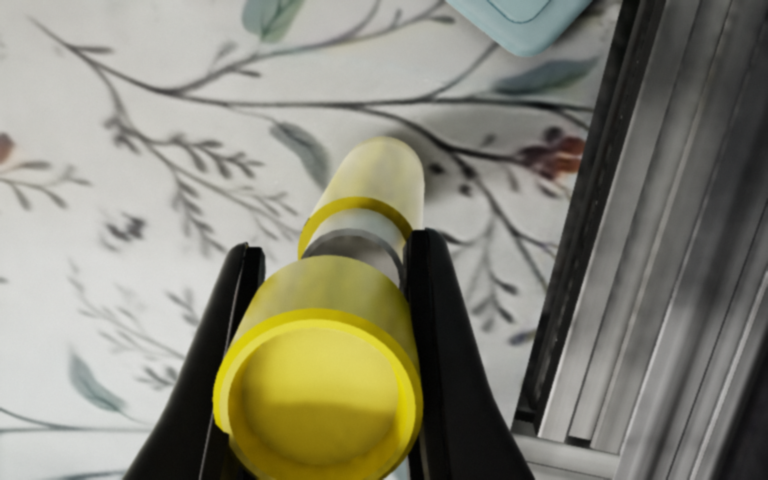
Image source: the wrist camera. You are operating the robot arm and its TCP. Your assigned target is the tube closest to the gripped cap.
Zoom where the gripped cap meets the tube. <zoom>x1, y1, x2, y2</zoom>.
<zoom>210, 180, 470, 440</zoom>
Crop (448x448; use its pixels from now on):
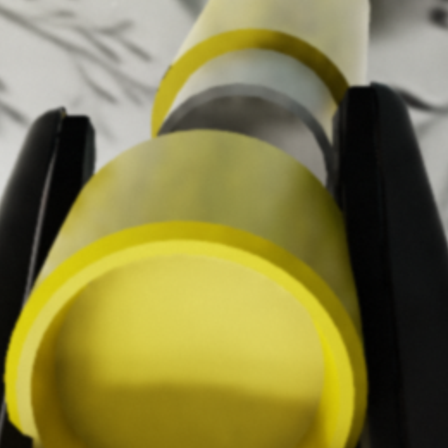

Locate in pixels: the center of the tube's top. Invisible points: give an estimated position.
x=241, y=176

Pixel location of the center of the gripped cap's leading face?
x=206, y=272

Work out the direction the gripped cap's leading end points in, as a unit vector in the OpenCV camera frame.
[0.00, -0.27, 0.96]

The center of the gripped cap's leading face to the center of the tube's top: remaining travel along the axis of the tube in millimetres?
24.4 mm

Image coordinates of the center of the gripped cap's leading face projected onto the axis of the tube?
x=211, y=272

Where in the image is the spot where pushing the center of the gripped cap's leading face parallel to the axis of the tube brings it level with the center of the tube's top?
x=236, y=176

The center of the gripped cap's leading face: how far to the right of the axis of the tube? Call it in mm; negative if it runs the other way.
-0.5

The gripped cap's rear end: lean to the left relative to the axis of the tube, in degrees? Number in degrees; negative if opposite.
-3

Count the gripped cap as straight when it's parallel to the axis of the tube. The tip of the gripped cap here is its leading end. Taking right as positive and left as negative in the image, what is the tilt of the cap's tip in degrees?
-3°

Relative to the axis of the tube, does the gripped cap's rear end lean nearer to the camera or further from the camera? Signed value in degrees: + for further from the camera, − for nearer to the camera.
-2

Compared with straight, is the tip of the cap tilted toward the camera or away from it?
The tip is tilted 2° away from the camera.

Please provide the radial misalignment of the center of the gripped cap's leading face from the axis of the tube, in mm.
0.5 mm
